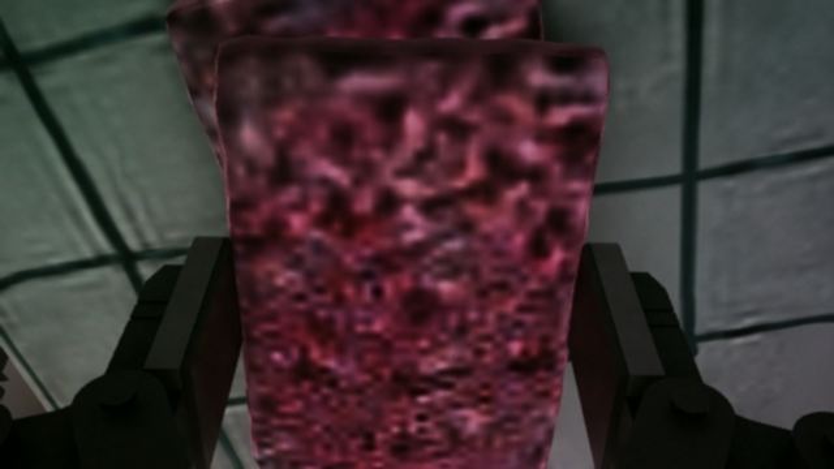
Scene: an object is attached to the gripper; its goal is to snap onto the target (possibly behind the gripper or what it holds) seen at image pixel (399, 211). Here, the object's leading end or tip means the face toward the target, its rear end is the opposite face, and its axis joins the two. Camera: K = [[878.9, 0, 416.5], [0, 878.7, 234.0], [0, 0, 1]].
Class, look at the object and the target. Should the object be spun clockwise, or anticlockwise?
anticlockwise
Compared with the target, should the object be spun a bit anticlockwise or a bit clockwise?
anticlockwise
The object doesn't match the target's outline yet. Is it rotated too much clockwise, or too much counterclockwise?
It's rotated too much clockwise.
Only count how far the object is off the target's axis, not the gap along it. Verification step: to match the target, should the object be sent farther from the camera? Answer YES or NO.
NO
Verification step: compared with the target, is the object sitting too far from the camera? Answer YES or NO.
YES
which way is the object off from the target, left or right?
right
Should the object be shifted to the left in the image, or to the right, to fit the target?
It should be shifted to the left.
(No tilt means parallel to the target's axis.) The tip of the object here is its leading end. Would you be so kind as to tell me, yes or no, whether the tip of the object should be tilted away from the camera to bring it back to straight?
No
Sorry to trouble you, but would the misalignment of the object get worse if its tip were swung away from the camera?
Yes
